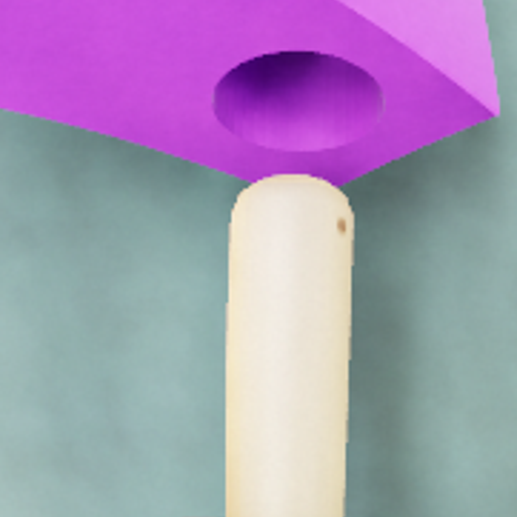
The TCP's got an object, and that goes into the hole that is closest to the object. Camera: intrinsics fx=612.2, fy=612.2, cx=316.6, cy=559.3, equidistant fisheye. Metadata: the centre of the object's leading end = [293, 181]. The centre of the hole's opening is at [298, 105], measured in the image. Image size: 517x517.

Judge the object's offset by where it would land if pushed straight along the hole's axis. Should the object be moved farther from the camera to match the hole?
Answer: No
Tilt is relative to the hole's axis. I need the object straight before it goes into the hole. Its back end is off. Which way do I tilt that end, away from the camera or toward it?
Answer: Toward the camera.
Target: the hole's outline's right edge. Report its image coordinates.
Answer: [384, 111]
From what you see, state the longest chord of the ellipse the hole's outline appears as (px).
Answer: 173
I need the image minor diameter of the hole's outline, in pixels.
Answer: 100
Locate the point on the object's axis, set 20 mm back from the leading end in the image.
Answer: [288, 327]
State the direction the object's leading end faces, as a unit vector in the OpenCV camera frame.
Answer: [0.03, -0.96, -0.27]
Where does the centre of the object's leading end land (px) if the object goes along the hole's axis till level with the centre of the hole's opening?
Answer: [295, 145]
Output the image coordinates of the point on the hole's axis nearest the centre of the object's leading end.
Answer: [296, 143]
